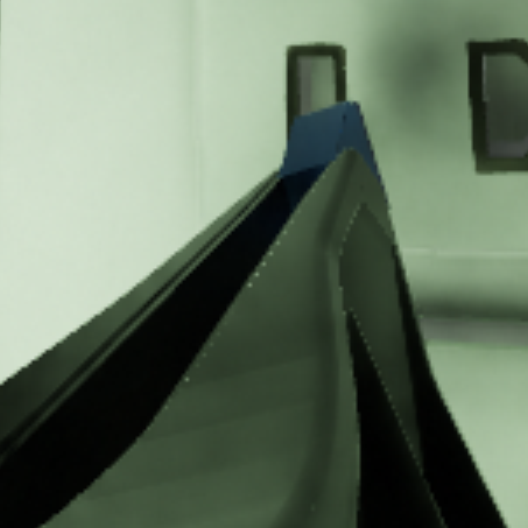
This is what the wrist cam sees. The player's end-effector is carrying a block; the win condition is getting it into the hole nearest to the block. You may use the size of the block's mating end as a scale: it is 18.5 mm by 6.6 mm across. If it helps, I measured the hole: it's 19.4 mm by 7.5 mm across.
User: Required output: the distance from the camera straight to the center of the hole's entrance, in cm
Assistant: 15.8 cm

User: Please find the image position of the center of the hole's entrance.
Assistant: (316, 108)

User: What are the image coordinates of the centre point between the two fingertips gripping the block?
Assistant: (324, 177)

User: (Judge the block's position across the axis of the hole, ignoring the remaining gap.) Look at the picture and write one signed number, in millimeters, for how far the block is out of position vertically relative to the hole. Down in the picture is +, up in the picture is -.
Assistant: +5.5 mm

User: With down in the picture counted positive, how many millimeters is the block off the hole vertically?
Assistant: 5.5 mm

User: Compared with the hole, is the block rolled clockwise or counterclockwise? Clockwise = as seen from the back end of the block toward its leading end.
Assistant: counterclockwise

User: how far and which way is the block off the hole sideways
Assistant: 10.2 mm right

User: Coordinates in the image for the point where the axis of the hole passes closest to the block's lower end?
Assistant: (300, 123)

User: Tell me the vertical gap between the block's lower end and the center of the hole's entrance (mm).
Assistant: 11.8 mm

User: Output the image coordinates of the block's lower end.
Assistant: (356, 159)

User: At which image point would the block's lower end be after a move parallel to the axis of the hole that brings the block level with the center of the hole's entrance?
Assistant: (368, 141)
